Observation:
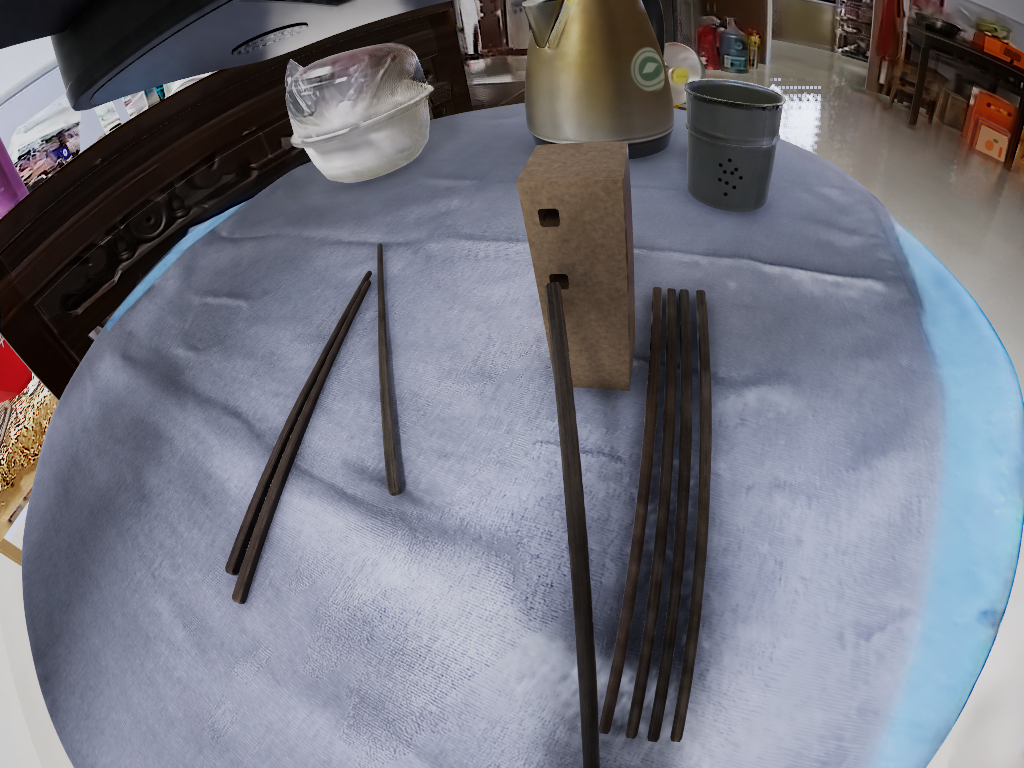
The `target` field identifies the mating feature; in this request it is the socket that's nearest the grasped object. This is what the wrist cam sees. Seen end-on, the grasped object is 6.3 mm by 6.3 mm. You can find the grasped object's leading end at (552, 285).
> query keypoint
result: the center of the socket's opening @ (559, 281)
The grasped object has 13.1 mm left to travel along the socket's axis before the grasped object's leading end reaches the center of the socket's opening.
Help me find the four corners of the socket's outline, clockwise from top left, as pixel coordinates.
(548, 273), (567, 274), (569, 289), (551, 289)
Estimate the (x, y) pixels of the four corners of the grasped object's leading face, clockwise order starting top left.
(544, 281), (558, 279), (560, 288), (546, 290)
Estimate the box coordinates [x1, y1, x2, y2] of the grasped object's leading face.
[544, 279, 560, 290]
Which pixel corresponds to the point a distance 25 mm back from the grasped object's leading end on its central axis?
(558, 337)
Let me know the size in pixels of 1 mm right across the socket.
2.3
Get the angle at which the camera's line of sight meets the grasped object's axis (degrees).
52
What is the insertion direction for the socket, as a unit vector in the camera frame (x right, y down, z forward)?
[0.24, -0.75, 0.61]
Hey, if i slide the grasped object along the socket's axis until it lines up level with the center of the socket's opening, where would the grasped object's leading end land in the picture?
(558, 266)
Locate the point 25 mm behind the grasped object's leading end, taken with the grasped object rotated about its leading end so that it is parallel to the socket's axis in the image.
(540, 326)
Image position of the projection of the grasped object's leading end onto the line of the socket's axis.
(553, 300)
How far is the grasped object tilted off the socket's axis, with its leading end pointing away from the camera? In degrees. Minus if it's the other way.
-10
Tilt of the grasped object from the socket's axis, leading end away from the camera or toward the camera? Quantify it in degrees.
10° toward
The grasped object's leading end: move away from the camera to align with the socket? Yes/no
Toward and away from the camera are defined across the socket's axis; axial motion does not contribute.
yes
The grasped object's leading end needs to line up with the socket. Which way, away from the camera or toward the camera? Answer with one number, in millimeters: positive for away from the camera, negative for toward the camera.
+7.9
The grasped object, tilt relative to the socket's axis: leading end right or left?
left
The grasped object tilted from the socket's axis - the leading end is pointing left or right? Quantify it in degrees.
18° left
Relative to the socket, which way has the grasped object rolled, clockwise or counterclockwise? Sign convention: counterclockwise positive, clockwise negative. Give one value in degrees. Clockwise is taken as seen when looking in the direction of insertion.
-1
